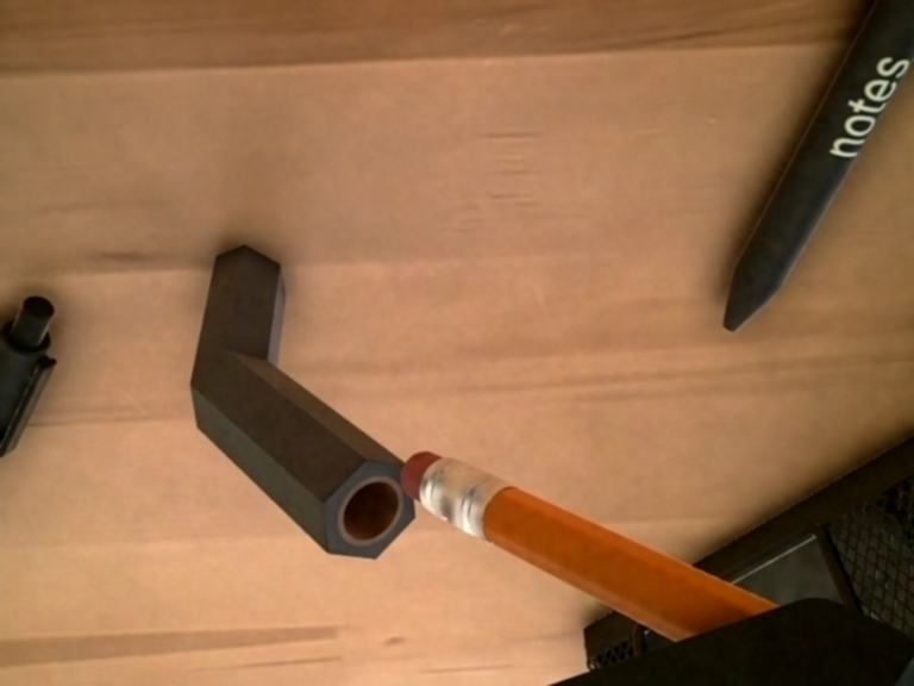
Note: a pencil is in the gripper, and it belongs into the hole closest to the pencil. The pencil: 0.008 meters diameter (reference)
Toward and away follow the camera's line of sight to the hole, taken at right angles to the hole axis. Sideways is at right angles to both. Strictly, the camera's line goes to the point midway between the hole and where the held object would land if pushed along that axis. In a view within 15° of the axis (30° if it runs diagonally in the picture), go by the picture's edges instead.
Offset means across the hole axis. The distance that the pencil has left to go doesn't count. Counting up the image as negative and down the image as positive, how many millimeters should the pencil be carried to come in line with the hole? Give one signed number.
+8.2 mm

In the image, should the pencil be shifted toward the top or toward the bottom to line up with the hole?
Toward the bottom

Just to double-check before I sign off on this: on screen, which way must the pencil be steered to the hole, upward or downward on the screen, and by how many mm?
Downward, 8.2 mm

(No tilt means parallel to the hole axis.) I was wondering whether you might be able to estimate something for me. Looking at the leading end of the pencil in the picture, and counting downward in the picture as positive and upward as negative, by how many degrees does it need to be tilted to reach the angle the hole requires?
-7°

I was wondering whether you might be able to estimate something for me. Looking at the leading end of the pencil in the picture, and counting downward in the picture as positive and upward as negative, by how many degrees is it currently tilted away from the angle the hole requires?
+7°
